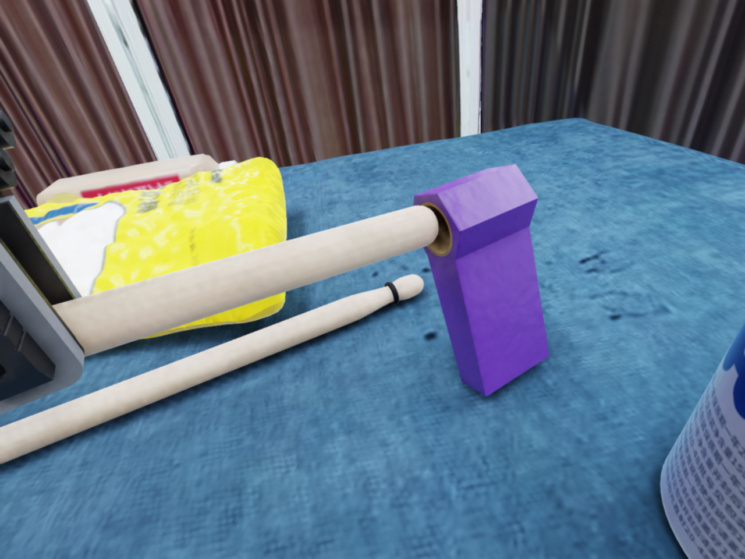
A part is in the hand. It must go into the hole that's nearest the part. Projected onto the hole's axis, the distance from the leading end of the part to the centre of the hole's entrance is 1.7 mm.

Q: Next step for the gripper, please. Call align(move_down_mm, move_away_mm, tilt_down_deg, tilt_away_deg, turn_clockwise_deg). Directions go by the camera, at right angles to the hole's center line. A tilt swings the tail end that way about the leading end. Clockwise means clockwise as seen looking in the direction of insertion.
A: align(2.7, 3.1, 5, 3, 0)
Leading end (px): [431, 222]
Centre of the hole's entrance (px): [433, 229]
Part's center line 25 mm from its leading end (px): [372, 240]
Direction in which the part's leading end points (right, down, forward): [0.87, -0.30, 0.40]
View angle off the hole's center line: 58 degrees
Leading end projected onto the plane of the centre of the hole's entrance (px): [435, 221]
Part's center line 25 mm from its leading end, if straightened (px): [372, 246]
